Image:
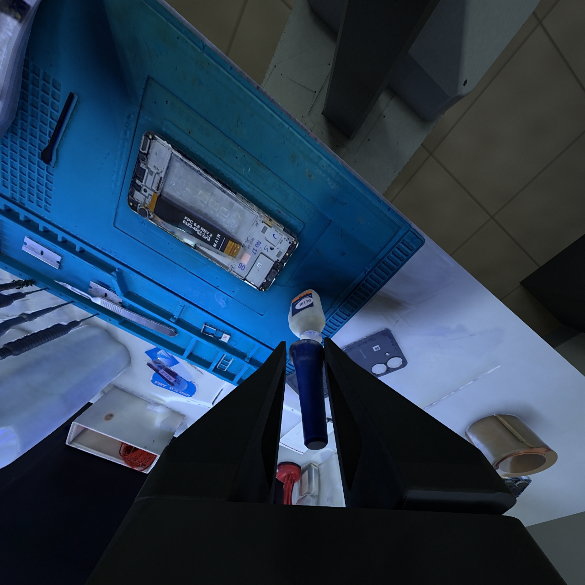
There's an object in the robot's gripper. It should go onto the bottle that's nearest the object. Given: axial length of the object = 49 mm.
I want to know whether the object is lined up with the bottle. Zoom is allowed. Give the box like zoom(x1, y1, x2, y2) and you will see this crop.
zoom(180, 240, 410, 470)
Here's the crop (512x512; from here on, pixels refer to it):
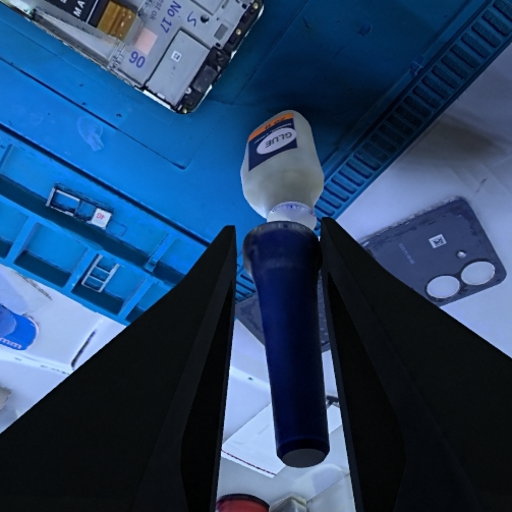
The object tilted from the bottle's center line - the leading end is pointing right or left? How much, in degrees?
Left, 3 deg
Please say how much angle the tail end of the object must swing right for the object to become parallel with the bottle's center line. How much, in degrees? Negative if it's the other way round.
-3
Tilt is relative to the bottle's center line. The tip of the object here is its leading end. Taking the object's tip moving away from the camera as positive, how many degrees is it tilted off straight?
-6°
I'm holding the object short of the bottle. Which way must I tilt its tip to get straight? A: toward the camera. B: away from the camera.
B
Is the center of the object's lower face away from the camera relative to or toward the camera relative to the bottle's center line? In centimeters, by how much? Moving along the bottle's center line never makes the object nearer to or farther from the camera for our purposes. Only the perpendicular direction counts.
Toward, 1.0 cm
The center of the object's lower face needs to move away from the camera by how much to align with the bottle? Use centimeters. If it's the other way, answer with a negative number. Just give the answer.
1.0
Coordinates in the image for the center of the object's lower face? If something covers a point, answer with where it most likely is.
(280, 246)
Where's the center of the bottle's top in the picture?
(291, 221)
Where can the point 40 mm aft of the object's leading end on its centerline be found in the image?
(299, 403)
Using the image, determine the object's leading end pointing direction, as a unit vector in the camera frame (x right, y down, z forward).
[-0.02, -0.48, 0.88]
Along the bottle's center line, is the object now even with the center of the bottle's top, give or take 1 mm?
No
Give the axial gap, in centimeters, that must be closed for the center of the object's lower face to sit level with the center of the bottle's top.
2.4 cm
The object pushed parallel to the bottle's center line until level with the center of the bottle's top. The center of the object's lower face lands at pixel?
(278, 198)
